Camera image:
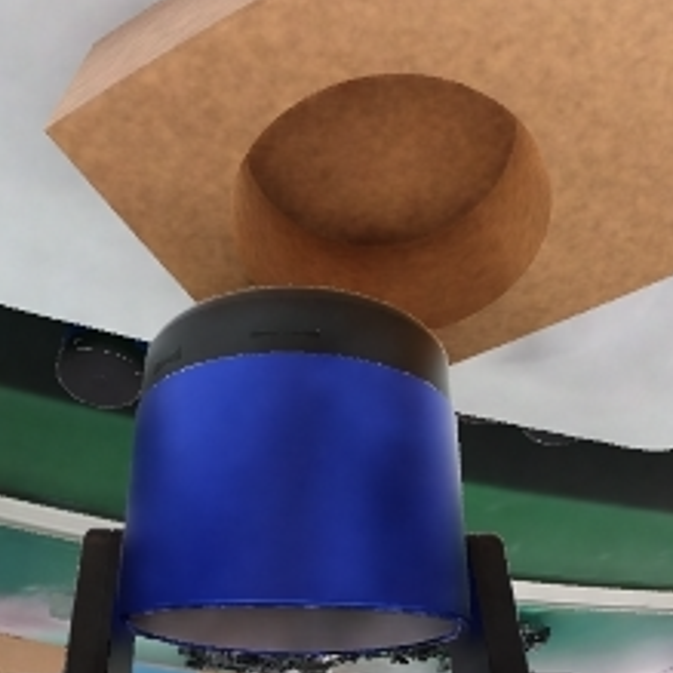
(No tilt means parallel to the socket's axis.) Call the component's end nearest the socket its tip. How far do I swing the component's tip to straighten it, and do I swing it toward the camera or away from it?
15.0°, away from the camera
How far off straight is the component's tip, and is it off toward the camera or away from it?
15.0°, toward the camera
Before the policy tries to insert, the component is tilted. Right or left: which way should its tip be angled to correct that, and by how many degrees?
Left, 2.2 degrees
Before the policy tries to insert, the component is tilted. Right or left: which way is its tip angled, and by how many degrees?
Right, 2.2 degrees
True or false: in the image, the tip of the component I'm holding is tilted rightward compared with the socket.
True
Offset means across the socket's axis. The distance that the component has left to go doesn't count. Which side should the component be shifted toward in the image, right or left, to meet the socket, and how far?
Right, 19.8 mm
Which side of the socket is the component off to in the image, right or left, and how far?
Left, 19.8 mm
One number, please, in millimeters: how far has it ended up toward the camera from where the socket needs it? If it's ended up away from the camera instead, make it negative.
-21.0 mm
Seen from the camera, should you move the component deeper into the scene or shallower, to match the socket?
Shallower
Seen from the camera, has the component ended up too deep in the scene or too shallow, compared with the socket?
Too deep
